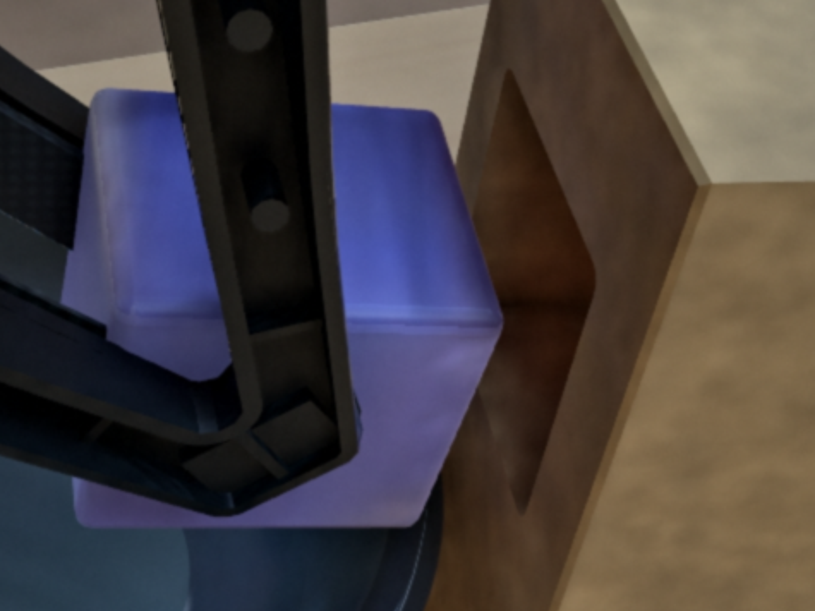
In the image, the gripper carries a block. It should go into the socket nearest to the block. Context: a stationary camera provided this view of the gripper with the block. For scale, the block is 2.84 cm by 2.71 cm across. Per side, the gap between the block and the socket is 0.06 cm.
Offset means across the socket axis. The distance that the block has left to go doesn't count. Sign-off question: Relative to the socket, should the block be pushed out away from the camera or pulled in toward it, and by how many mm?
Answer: In toward the camera, 5 mm
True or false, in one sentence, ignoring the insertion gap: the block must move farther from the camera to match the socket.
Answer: False, it must not move farther from the camera.
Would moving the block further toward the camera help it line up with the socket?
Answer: Yes
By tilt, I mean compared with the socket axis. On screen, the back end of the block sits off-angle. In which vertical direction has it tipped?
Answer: Up
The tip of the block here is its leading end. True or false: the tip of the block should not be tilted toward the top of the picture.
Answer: False
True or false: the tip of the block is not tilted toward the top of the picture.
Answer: True
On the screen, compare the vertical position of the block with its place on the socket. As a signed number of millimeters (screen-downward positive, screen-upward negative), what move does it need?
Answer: -2 mm
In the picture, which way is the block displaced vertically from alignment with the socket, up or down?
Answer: Down
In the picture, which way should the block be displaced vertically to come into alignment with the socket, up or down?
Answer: Up
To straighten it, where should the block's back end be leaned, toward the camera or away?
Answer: It should be leaned away from the camera.
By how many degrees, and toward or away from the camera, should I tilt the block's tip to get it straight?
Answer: 4 degrees, toward the camera.
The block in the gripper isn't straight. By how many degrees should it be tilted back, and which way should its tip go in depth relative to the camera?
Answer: 4°, tip toward the camera
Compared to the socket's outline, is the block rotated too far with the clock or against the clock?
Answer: with
